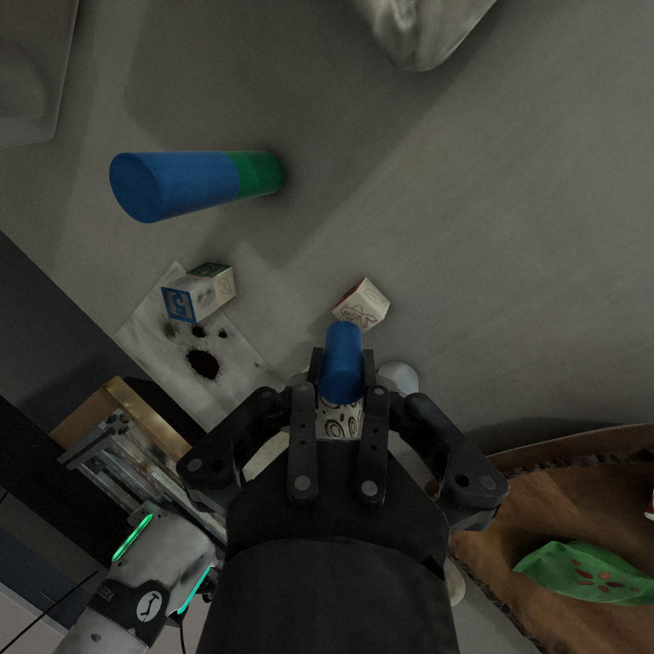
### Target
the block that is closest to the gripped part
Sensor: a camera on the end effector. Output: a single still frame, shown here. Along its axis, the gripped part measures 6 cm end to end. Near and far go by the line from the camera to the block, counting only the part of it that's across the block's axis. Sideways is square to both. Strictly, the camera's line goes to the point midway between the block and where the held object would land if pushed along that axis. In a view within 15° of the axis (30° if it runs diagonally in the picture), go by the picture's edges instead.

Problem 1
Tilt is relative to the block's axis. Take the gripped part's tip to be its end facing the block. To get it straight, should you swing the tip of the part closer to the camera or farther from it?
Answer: closer

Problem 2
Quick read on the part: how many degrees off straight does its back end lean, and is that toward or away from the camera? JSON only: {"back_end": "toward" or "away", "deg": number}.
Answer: {"back_end": "toward", "deg": 6.8}

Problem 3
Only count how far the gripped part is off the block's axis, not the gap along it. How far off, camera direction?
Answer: 18.6 mm too far from the camera.

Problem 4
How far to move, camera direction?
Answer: 18.6 mm toward the camera.

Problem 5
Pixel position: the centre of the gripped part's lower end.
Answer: (343, 336)

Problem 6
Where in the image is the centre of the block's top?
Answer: (356, 315)

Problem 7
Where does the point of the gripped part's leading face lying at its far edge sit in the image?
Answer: (335, 350)

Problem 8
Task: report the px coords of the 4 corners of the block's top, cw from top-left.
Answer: (330, 312), (356, 289), (384, 319), (356, 338)

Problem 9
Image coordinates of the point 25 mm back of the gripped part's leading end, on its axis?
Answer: (342, 355)

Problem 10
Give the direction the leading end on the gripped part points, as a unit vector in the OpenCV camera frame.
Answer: [0.06, -0.51, 0.86]

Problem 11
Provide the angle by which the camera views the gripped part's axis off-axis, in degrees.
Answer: 32.3

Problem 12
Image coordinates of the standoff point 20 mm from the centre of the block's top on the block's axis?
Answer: (349, 328)

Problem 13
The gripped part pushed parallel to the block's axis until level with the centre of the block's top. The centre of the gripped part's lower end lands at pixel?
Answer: (345, 332)
